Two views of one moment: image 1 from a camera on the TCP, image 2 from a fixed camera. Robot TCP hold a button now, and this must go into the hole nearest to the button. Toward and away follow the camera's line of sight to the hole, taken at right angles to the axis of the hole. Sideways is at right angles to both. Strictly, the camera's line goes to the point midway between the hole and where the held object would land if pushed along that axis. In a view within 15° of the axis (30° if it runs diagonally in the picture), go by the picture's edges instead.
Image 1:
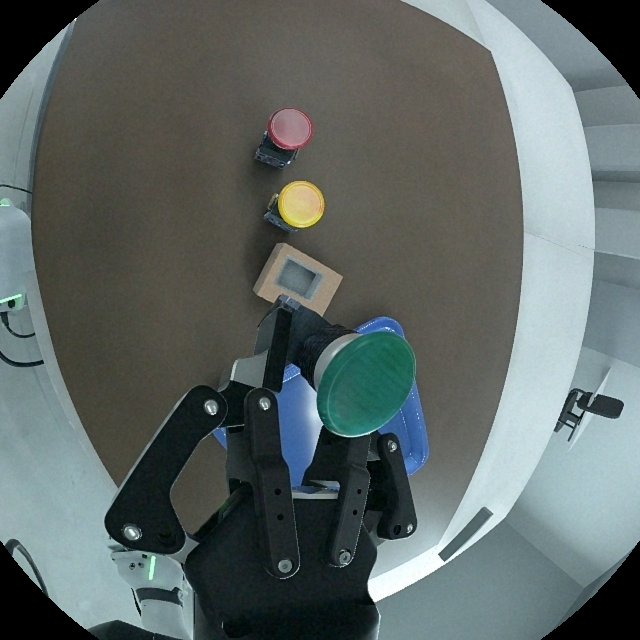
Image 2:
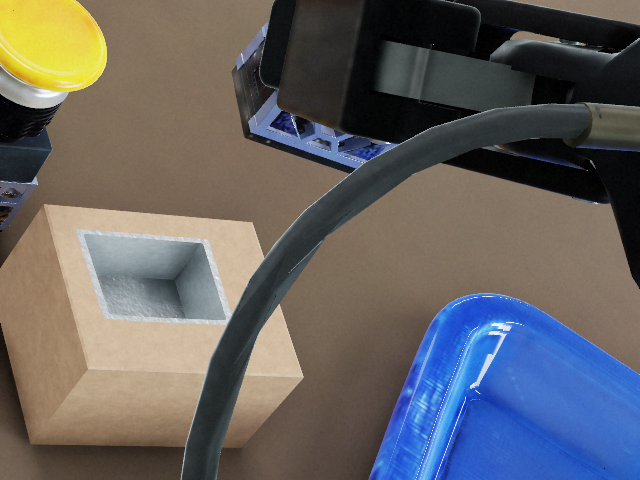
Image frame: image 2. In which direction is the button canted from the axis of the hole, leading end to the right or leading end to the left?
left
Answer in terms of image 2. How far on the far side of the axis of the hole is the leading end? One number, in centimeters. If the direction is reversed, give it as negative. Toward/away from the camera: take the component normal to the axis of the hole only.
-3.75
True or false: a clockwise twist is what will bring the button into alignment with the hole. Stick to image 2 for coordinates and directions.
False
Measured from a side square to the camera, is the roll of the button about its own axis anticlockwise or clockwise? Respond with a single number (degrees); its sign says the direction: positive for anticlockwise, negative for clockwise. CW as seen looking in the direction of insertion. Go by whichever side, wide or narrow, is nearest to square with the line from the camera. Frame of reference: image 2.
+34.3
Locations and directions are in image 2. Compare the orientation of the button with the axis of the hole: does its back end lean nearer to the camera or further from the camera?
further
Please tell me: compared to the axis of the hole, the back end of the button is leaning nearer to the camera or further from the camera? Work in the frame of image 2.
further
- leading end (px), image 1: (291, 327)
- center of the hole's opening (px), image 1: (299, 279)
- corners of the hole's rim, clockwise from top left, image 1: (288, 256), (322, 275), (309, 300), (274, 282)
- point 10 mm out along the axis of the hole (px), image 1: (302, 280)
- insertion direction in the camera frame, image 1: [-0.34, -0.24, 0.91]
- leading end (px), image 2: (297, 126)
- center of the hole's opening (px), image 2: (155, 277)
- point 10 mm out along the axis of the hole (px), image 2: (171, 257)
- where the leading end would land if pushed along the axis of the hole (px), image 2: (111, 365)
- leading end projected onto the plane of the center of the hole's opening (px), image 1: (263, 297)
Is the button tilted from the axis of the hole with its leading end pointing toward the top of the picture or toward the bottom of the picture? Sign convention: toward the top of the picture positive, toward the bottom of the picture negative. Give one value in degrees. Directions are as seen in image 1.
+0.7
